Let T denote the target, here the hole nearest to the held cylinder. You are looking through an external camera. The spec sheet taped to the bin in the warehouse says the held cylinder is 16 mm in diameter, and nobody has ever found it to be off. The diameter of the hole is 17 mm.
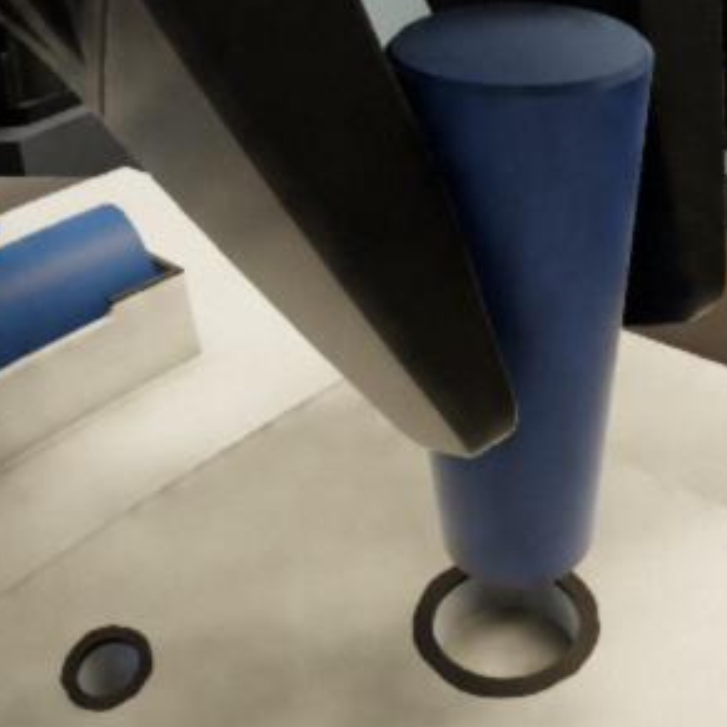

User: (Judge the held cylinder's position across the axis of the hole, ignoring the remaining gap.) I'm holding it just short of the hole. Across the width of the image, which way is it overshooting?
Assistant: To the right.

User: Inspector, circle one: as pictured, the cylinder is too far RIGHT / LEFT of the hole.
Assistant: Right

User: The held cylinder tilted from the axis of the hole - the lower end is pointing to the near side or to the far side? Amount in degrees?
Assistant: Far side, 12°

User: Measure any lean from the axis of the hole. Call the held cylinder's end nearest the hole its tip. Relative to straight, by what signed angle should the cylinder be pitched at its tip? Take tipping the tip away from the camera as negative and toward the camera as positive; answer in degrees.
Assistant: +12°

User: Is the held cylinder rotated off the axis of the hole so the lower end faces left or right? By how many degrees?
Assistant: 0°

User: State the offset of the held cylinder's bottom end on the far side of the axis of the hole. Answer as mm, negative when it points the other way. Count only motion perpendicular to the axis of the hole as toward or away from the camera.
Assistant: -1

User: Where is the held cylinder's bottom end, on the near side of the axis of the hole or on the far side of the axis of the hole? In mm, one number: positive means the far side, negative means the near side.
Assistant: -1
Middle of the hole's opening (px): (505, 618)
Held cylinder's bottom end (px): (517, 522)
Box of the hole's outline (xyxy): [432, 565, 579, 677]
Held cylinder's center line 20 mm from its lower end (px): (515, 384)
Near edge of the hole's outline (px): (509, 678)
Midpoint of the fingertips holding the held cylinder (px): (582, 364)
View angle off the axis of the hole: 40°
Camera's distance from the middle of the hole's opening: 9.0 cm
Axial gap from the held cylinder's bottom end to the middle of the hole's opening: 16 mm
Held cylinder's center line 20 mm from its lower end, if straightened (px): (512, 352)
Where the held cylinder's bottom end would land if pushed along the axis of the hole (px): (521, 621)
